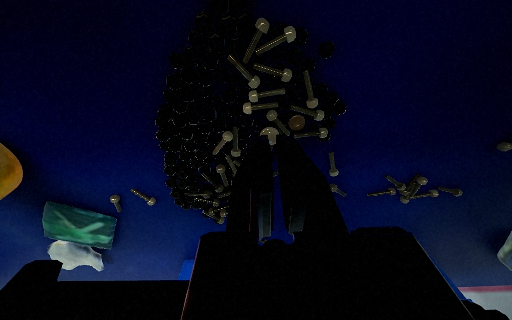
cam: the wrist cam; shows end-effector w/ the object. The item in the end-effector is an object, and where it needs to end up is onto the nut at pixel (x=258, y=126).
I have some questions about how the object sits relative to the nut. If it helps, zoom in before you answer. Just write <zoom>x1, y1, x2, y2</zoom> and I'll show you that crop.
<zoom>220, 100, 320, 200</zoom>
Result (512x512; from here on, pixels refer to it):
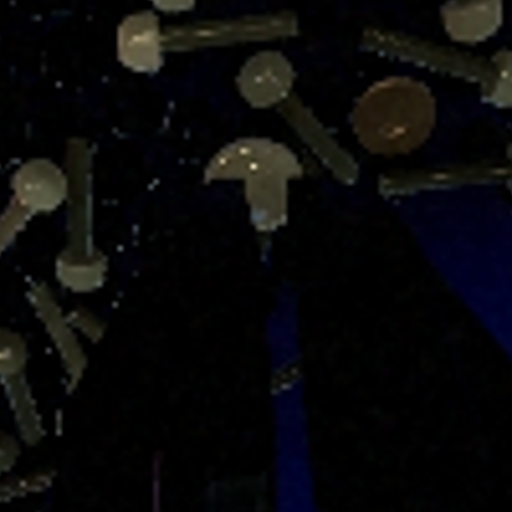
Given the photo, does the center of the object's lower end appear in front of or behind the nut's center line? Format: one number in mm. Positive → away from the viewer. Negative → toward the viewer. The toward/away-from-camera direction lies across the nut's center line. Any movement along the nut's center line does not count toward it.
3.6
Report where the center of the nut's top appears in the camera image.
(196, 133)
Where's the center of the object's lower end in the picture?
(252, 182)
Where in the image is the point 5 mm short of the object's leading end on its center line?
(255, 203)
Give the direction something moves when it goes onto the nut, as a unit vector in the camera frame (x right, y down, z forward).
[-0.02, -0.56, 0.83]
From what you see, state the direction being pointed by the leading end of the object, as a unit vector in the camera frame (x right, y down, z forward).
[-0.02, -0.59, 0.81]
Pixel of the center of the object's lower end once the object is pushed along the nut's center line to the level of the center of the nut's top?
(247, 154)
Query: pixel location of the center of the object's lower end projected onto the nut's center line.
(199, 161)
